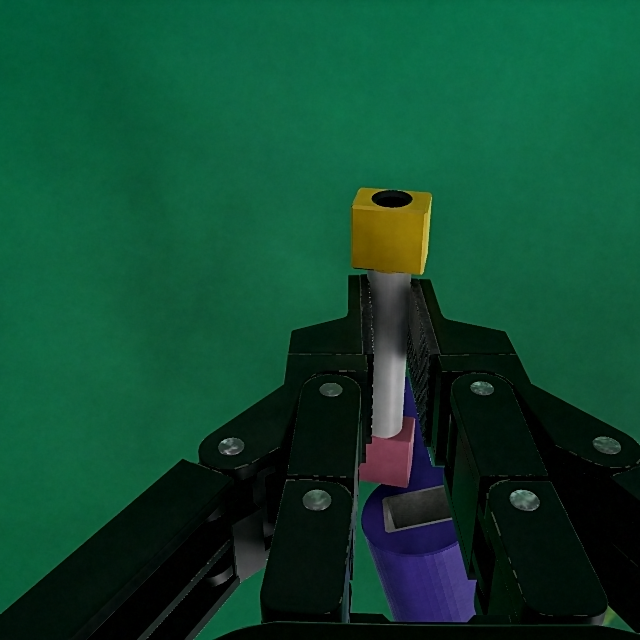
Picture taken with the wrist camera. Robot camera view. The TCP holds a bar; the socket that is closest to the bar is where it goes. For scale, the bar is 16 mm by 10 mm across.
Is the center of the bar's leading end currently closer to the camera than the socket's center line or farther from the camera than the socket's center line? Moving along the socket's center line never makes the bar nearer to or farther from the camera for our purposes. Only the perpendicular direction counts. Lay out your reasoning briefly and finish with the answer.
Leading end at (381, 471), socket at (420, 507)
Gap along the axis ≈ 7.6 mm
Pushed straight in, it lands at (387, 492)
Its miss has a component of 23.9 px farther from the camera
Scale that way ≈ 2.44 px/mm
Offset = 23.9 / 2.44 = 9.8 mm
Answer: farther
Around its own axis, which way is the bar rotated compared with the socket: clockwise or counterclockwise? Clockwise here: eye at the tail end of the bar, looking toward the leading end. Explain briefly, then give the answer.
Across its leading end, its midline runs from (353, 467) to (409, 476)
Matched to the socket, that would run from (353, 472) to (409, 470)
So it's rolled about 14° clockwise
Answer: clockwise
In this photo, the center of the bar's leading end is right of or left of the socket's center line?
left
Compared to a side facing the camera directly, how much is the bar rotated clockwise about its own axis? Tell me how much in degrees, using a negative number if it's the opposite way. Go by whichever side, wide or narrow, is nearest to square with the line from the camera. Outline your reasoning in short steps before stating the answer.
Across its leading end, its midline runs from (353, 467) to (409, 476)
Square to the camera, that would run from (353, 469) to (410, 473)
So it's rolled about 7° clockwise
Answer: 7
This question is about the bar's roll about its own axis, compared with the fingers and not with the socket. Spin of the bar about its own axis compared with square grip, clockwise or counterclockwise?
clockwise
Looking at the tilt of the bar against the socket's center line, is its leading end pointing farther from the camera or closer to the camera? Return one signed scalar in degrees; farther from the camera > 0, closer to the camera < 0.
11
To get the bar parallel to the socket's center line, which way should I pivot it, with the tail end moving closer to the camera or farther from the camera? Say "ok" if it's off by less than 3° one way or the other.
farther
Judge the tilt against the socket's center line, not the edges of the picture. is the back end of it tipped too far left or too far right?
right
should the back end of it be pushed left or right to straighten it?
left
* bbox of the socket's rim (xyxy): [386, 485, 457, 530]
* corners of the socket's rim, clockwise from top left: (386, 499), (450, 485), (457, 516), (389, 530)
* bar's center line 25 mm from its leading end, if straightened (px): (358, 399)
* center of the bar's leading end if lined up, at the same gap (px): (414, 486)
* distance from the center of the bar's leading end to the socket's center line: 12.3 mm
